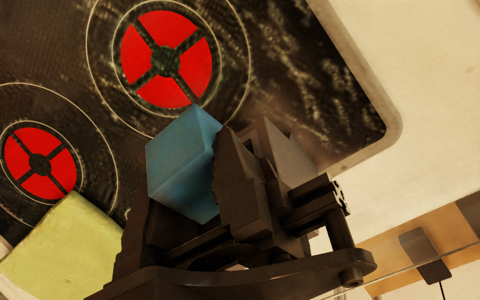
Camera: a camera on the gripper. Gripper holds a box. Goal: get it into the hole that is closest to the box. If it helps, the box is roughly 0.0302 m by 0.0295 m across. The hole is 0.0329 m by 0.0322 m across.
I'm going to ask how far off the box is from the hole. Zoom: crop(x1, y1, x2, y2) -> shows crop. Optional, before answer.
crop(130, 100, 330, 300)
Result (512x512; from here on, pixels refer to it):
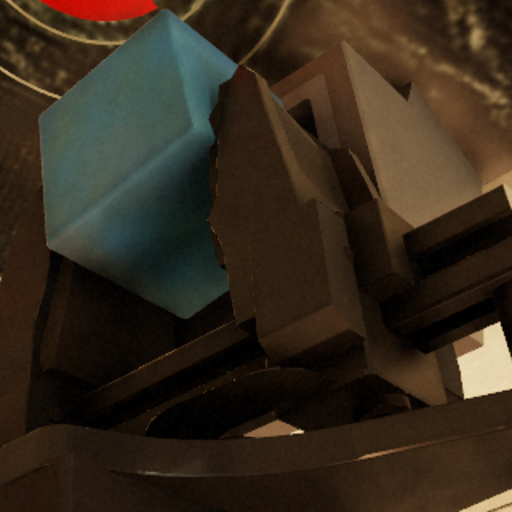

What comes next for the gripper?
Twist the box 8.0° clockwise, as seen from its back end. Then slide it straight in.

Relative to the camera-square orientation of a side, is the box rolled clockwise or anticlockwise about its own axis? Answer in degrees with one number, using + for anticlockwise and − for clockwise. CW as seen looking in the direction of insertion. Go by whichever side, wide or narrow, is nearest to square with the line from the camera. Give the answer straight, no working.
-28.9

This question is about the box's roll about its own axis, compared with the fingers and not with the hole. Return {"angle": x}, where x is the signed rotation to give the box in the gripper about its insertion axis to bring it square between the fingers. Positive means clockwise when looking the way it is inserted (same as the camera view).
{"angle": 9.1}

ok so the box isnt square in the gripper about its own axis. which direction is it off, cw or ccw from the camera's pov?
ccw

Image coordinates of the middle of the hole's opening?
[247, 210]

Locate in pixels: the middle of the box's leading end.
[237, 207]

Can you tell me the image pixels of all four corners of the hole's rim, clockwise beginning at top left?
[171, 182], [309, 96], [341, 244], [181, 330]

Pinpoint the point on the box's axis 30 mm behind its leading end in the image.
[109, 122]

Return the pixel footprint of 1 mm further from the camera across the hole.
3.8

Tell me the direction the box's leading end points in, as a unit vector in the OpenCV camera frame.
[0.61, 0.48, 0.63]

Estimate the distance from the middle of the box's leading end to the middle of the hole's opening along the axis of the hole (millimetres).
2.3 mm

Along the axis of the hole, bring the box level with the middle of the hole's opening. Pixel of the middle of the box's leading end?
[246, 213]

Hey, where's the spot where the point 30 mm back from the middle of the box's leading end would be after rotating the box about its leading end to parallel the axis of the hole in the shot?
[110, 122]
